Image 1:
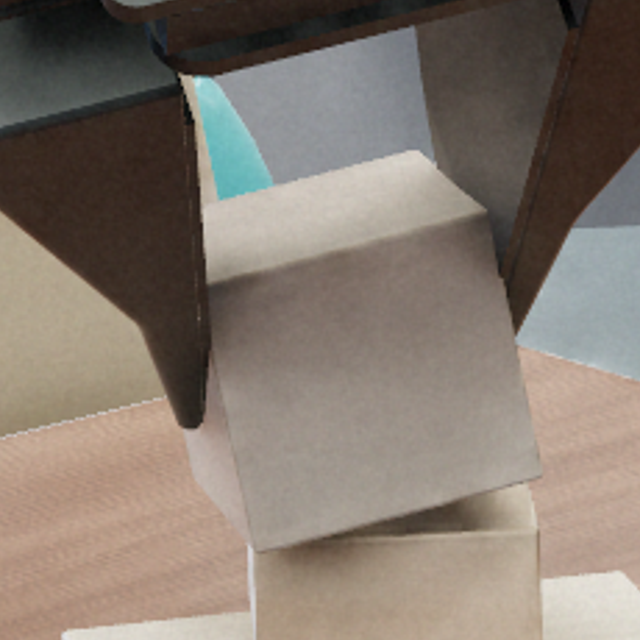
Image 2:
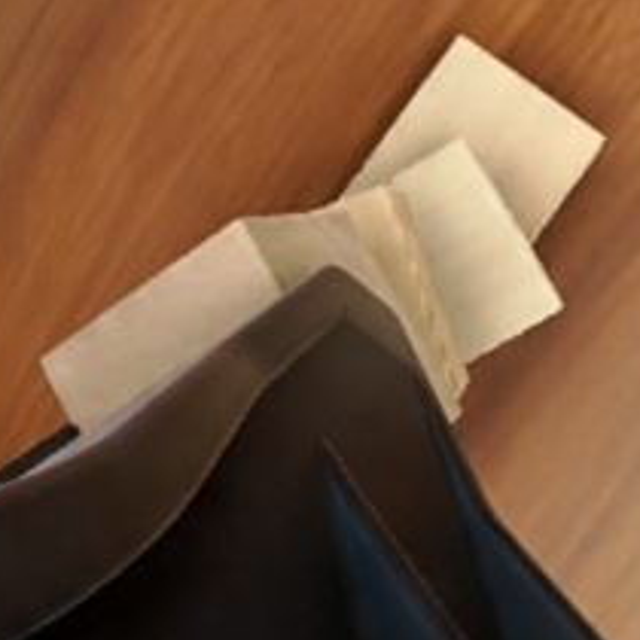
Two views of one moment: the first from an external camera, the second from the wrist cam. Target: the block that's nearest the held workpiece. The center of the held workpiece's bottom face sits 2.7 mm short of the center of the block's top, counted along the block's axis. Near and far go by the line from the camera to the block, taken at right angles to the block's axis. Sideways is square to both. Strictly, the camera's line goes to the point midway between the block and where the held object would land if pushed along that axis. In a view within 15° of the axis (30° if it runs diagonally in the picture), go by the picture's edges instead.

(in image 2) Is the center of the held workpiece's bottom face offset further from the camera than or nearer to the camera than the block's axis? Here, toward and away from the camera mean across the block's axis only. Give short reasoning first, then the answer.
Image 2: leading end at (308, 366), block at (319, 327)
Image 1: leading end at (366, 480), block at (388, 493)
Let g be the gap along the axis, d the offset away from image 2's camera, and s the offset downward in image 2
s ≈ 4.1 mm
In image 2 it looks 3.0 mm out along the axis: 0.26 g + 0.96 d - 0.06 s = 3.0
In image 1 it looks 1.3 mm out along the axis: 0.96 g - 0.04 d - 0.29 s = 1.3
Solving: g = 2.7 mm, d = 2.6 mm
Answer: further
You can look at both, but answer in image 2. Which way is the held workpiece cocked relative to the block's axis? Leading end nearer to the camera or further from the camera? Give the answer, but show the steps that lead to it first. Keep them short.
Leading end at (308, 366)
10 mm back along its center line: (275, 383)
If it were straight, that would be at (286, 377)
The difference has a component of 13.1 px further from the camera
At about 8.11 px/mm, that's 13.1 / 8.11 = 1.6 mm
Its back end leans asin(1.6 / 10) = 9° that way, so its leading end points nearer to the camera
Answer: nearer
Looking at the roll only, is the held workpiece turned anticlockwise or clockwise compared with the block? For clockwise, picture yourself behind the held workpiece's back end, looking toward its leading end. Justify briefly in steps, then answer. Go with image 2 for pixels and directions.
Across its leading end, its midline runs from (253, 269) to (365, 464)
Matched to the block, that would run from (271, 260) to (347, 471)
So it's rolled about 11° anticlockwise
Answer: anticlockwise
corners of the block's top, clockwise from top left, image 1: (241, 459), (520, 445), (541, 528), (251, 542)
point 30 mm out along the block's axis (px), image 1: (378, 205)
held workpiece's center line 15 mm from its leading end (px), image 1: (337, 340)
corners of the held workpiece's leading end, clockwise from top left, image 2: (170, 324), (346, 208), (465, 411), (275, 509)
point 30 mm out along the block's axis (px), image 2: (245, 354)
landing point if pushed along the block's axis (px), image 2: (314, 364)
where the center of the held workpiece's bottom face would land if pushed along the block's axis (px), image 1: (367, 506)
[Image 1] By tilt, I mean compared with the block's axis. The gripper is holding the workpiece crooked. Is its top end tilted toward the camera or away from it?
toward
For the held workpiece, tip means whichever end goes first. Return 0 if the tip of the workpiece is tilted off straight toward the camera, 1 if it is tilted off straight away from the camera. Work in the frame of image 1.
1
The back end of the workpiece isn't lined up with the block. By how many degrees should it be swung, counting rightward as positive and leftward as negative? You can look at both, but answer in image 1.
+9°
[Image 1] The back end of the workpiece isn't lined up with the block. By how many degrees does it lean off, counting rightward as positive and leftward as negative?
-9°
